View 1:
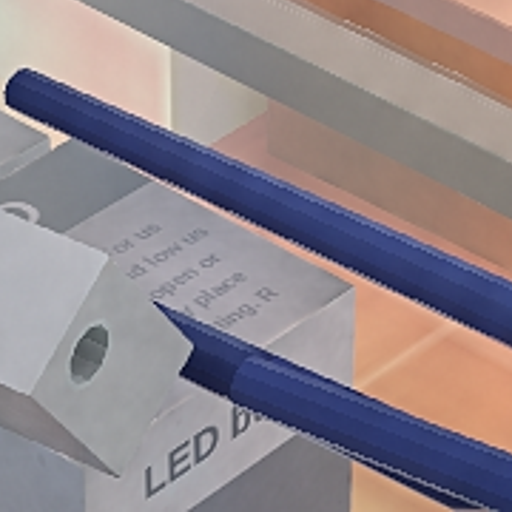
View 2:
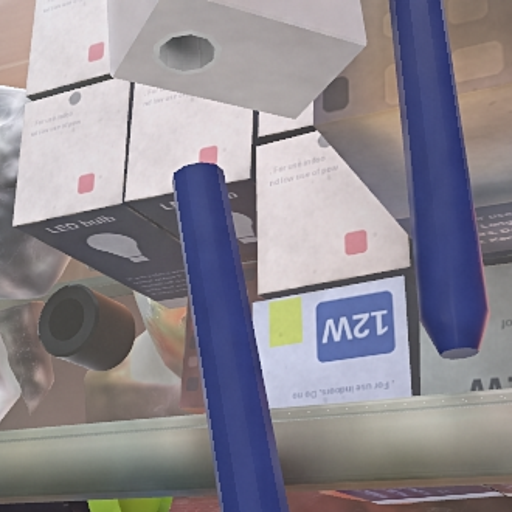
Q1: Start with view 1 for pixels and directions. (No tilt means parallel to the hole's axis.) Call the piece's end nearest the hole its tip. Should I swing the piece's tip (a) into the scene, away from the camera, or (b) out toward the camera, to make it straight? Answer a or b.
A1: a
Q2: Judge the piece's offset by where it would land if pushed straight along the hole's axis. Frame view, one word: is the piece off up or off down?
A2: up
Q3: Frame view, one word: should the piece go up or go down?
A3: down
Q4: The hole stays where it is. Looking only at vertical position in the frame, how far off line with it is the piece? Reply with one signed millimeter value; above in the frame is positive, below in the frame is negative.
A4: +5.3 mm
